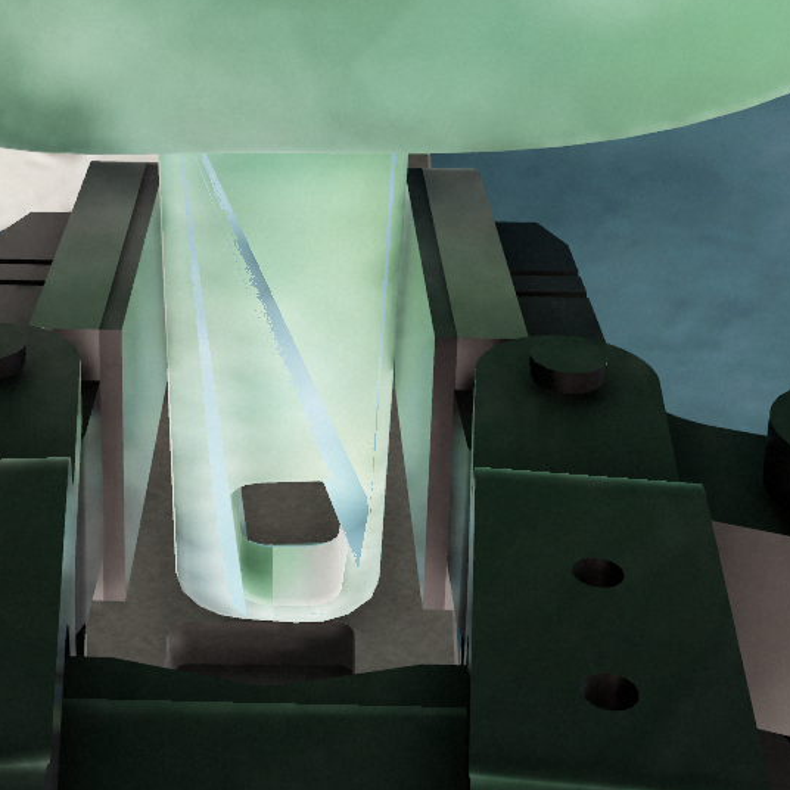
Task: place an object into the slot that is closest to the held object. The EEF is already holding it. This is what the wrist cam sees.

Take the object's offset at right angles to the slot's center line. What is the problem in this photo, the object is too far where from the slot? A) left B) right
B
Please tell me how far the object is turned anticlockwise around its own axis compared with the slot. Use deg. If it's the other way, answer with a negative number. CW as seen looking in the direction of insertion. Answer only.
+1
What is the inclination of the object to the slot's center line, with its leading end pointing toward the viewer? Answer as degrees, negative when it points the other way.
+3
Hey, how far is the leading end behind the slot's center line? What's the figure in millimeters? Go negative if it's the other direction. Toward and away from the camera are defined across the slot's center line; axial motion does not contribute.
-1.8
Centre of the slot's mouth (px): [260, 660]
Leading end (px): [280, 591]
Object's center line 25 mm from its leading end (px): [283, 458]
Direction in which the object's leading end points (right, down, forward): [-0.01, 0.75, 0.66]
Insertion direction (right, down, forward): [0.02, 0.71, 0.70]
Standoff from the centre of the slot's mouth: 19.9 mm
